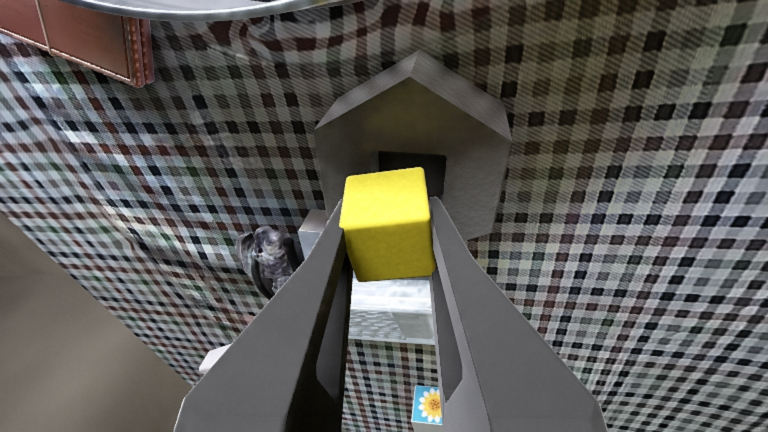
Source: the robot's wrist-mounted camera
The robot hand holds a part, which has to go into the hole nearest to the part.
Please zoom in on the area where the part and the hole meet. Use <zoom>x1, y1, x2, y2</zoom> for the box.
<zoom>310, 60, 540, 290</zoom>
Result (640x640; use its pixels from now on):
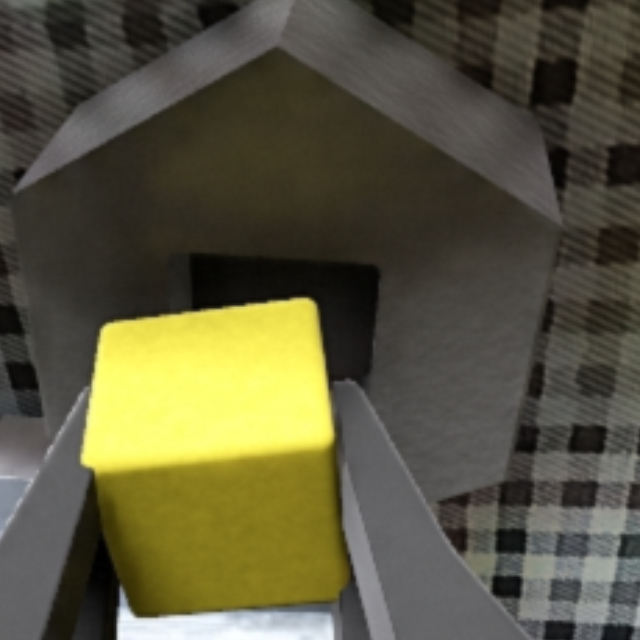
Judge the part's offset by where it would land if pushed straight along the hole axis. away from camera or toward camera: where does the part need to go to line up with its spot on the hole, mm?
away from camera, 4.0 mm
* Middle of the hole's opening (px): x=270, y=348
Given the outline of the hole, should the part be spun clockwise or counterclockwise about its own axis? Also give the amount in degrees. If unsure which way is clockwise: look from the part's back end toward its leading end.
Clockwise, 7.8°
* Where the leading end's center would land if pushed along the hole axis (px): x=242, y=317
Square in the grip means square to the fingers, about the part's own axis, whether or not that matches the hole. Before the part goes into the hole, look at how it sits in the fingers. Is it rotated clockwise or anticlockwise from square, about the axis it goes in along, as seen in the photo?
It's rotated anticlockwise from square.
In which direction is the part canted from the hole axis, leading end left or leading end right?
Left
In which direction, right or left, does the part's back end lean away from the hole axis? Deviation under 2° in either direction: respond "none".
Right
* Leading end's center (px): x=222, y=390
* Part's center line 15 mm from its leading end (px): x=221, y=467
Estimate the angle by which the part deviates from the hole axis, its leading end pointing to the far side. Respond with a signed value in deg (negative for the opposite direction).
-1.2
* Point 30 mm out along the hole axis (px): x=241, y=478
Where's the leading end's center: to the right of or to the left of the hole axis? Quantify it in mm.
Left, 5.1 mm
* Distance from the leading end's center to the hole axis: 6.5 mm
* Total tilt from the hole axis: 9.3°
